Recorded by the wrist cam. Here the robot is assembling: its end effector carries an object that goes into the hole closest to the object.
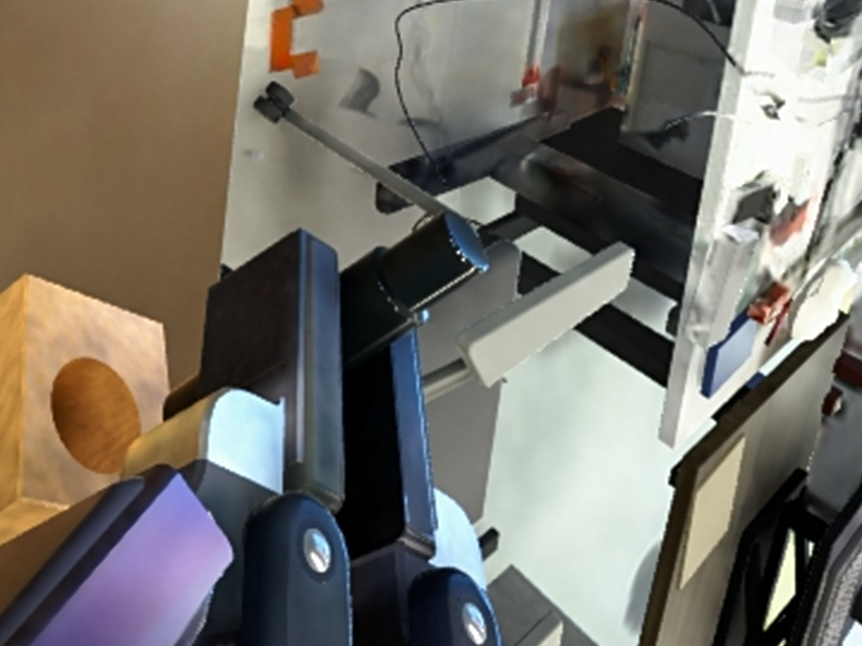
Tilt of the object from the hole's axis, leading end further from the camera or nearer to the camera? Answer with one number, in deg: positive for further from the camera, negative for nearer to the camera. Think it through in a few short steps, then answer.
If it were straight, the object would be seen about 52° from end-on
It's seen about 50° from end-on
Its tail end leans 52 - 50 = 2° nearer to the camera, so its leading end points further from the camera
Answer: 2
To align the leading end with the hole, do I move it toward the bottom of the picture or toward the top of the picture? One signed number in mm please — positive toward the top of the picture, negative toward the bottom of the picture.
9.6
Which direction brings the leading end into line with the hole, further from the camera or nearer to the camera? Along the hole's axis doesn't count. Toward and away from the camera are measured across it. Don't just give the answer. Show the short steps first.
Leading end at (189, 426), hole at (97, 413)
Gap along the axis ≈ 7.3 mm
Pushed straight in, it lands at (158, 448)
Its miss has a component of 38.2 px further from the camera
Scale that way ≈ 4.54 px/mm
Offset = 38.2 / 4.54 = 8.4 mm
Answer: nearer
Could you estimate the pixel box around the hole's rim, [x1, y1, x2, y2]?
[50, 357, 140, 474]
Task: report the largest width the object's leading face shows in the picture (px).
81 px
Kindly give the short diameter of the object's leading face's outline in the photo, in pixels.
50 px
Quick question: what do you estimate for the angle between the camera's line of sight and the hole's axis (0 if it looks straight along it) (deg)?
48°
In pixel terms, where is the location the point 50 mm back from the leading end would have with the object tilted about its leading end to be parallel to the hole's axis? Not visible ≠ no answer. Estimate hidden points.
(432, 258)
